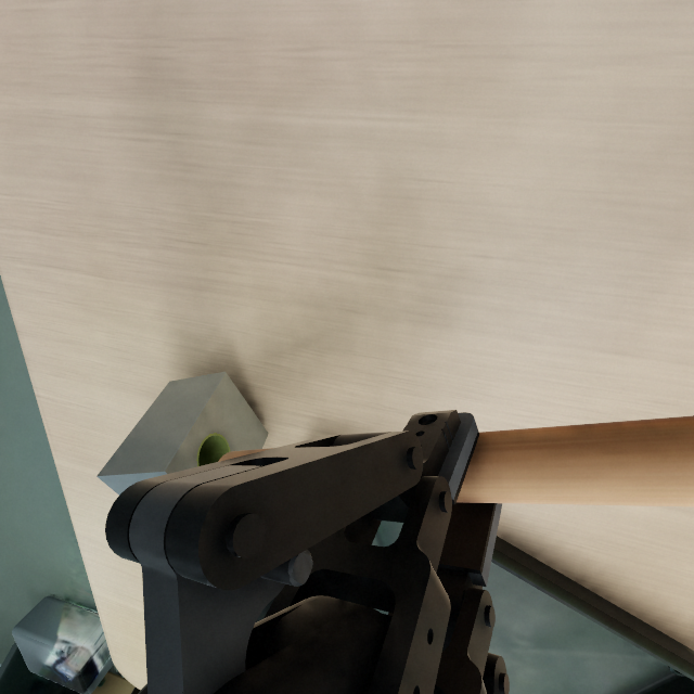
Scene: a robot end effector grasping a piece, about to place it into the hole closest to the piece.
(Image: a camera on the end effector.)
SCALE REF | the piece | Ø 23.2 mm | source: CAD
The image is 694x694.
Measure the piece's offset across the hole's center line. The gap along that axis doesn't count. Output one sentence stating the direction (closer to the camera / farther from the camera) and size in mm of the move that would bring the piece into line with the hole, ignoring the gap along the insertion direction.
Move it 6.4 mm farther from the camera.
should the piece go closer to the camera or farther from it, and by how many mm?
farther from the camera, 6.4 mm
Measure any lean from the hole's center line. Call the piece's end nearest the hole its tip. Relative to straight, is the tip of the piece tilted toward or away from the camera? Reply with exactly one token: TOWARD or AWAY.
AWAY
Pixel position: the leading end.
x=231, y=474
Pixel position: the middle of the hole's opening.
x=214, y=458
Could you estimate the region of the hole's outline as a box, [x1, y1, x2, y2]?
[198, 435, 229, 482]
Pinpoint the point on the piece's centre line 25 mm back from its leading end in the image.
x=265, y=473
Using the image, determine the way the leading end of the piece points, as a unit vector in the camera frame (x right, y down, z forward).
[-0.83, 0.20, 0.52]
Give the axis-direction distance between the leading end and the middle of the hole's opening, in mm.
16.5
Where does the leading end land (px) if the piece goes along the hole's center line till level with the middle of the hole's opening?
x=206, y=475
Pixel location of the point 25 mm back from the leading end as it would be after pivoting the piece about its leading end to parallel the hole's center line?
x=272, y=471
